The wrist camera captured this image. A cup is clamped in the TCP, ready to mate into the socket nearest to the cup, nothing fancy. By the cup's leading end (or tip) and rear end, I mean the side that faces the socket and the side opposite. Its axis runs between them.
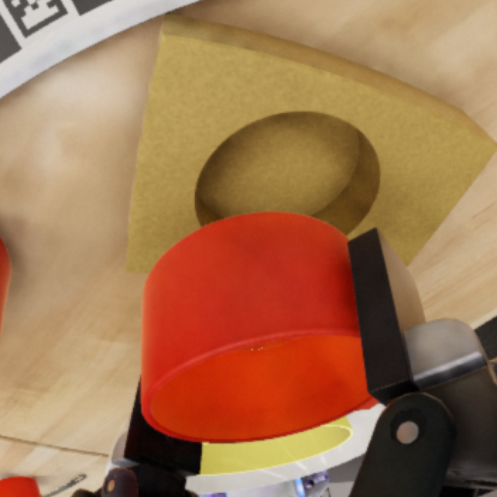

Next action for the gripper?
Move the cup 19.3 mm to the right. Then slide it straight in.
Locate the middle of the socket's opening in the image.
[291, 196]
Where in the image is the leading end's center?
[253, 291]
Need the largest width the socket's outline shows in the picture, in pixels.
190
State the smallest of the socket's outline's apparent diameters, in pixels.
144
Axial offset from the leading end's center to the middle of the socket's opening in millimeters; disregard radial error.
32.8 mm
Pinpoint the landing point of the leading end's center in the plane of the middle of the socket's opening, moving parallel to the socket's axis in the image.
[235, 214]
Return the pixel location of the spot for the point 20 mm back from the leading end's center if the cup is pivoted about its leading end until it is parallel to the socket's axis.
[267, 352]
